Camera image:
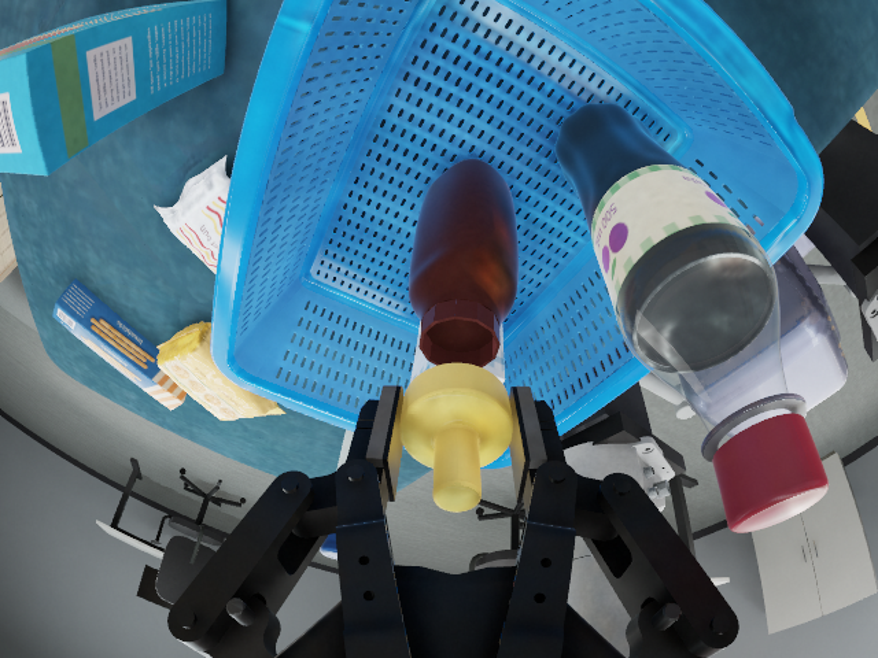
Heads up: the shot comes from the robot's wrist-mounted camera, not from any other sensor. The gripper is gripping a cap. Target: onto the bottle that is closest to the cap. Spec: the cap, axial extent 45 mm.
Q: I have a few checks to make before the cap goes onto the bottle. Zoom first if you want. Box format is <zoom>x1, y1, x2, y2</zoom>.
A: <zoom>290, 280, 660, 650</zoom>
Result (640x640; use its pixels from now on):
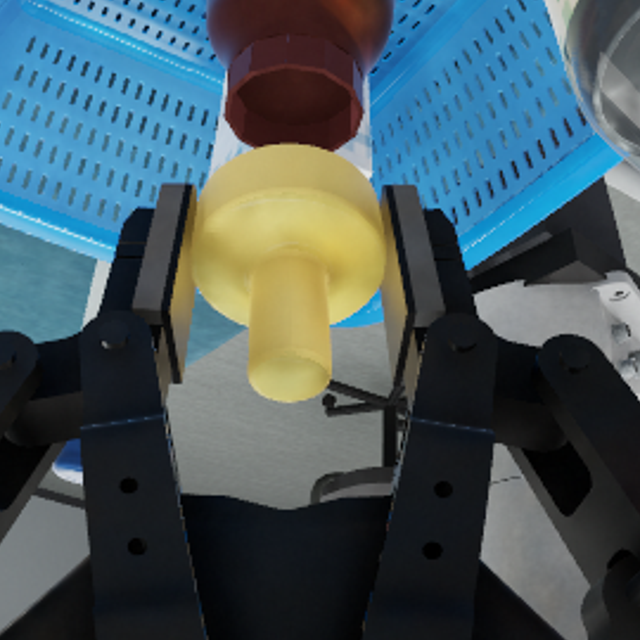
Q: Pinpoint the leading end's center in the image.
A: [287, 218]
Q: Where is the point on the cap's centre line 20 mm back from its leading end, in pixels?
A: [288, 283]
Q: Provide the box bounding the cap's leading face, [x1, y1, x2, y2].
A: [196, 143, 379, 283]
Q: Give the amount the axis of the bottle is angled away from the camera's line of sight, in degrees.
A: 48
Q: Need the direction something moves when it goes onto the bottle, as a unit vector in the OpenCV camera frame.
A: [0.08, -0.71, 0.70]
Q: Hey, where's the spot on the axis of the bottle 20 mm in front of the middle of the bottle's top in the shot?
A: [289, 179]
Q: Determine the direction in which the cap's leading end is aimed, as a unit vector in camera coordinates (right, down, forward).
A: [0.02, -0.49, 0.87]
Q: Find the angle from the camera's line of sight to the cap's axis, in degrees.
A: 40
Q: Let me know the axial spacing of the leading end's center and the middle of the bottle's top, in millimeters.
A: 29.6
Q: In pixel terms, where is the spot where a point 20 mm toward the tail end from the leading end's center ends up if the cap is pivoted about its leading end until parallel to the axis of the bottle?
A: [282, 299]
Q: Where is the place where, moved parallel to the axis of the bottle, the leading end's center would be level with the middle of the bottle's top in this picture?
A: [294, 119]
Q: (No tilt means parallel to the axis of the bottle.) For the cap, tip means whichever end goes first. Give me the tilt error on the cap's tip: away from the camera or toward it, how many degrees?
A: Away from the camera, 16°
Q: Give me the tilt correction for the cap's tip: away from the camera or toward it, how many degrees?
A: Toward the camera, 16°
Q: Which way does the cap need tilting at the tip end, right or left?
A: Right
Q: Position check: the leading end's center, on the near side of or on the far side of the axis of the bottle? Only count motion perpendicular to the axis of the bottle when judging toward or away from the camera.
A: far side
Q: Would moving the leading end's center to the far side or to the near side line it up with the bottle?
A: near side
